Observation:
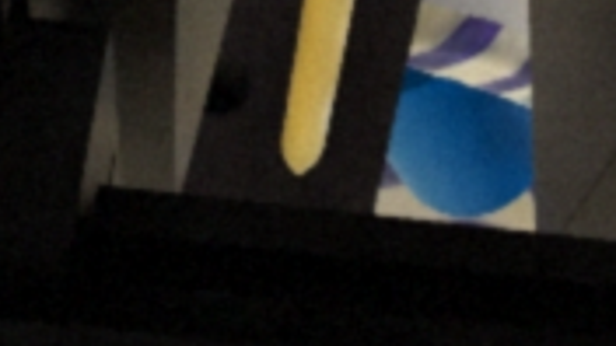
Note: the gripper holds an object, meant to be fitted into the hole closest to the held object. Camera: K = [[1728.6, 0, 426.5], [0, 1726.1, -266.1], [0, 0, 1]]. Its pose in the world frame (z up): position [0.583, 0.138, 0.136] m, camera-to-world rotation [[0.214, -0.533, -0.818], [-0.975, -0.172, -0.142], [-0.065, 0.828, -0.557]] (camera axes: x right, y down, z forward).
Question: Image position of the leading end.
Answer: (298, 167)

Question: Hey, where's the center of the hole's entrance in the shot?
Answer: (218, 83)

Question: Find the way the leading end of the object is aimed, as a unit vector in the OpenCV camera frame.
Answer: [-0.14, 0.65, 0.75]

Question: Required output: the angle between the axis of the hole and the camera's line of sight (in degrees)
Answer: 22°

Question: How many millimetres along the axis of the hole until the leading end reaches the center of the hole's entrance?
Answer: 1.1 mm

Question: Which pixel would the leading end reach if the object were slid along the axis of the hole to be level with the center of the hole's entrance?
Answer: (297, 171)

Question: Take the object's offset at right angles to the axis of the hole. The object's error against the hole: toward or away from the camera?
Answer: Toward

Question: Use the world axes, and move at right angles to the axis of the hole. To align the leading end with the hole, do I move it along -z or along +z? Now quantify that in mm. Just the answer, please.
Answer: -z, 9.1 mm

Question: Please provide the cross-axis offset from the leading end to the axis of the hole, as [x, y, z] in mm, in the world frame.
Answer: [-0.9, 9.9, -9.1]

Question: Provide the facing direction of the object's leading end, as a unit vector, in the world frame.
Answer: [-0.99, -0.08, 0.13]

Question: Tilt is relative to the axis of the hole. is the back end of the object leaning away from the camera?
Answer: yes

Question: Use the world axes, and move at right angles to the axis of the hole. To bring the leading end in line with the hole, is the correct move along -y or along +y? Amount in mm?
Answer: +y, 9.9 mm

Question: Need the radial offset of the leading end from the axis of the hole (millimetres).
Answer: 13.5 mm
